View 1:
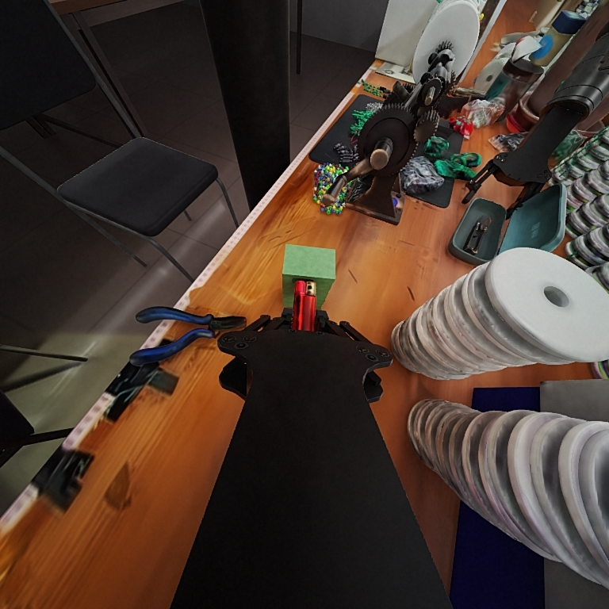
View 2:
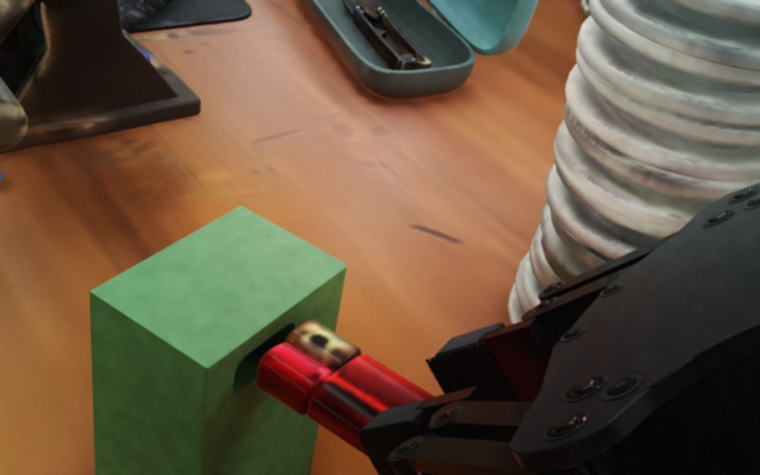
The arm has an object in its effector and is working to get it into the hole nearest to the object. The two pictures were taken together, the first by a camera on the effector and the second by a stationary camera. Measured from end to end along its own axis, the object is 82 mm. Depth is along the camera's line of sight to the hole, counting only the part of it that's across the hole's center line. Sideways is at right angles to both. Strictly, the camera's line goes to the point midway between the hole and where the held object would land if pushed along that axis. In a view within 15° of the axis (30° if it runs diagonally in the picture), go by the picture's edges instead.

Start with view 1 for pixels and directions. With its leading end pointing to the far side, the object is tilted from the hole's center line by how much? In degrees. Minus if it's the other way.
0
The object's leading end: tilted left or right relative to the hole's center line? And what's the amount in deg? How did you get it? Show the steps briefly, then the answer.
Leading end at (305, 282)
30 mm back along its center line: (303, 310)
If it were straight, that would be at (304, 310)
The difference has a component of 0.4 px left
At about 1.07 px/mm, that's 0.4 / 1.07 = 0.4 mm
Its rear end leans asin(0.4 / 30) = 1° that way, so its leading end points right
Answer: 1° right
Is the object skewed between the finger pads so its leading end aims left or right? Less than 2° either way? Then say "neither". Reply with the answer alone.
neither
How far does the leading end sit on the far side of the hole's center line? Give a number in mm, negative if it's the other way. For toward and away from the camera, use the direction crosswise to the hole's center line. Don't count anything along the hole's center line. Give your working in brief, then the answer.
View 1: leading end at (305, 282), hole at (302, 281)
View 2: leading end at (282, 348), hole at (265, 357)
Let g be the gap along the axis, d the offset away from view 1's camera, and s the offset to the right in view 1
s ≈ 3.4 mm
In view 1 it looks 1.0 mm out along the axis: 0.86 g + 0.51 d - 0.01 s = 1.0
In view 2 it looks -3.8 mm across the axis (down is positive): 0.6 d - 0.8 s = -3.8
Solving: g = 2.3 mm, d = -1.8 mm
Answer: -1.8
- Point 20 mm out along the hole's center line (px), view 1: (301, 299)
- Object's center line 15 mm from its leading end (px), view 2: (332, 380)
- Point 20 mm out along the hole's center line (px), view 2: (332, 399)
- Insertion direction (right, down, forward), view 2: [-0.82, -0.43, 0.38]
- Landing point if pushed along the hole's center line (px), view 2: (274, 344)
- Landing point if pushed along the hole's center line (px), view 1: (306, 280)
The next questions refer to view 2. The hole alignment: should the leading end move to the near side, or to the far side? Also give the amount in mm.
0.6 mm to the near side
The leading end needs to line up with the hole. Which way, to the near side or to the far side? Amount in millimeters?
0.6 mm to the near side
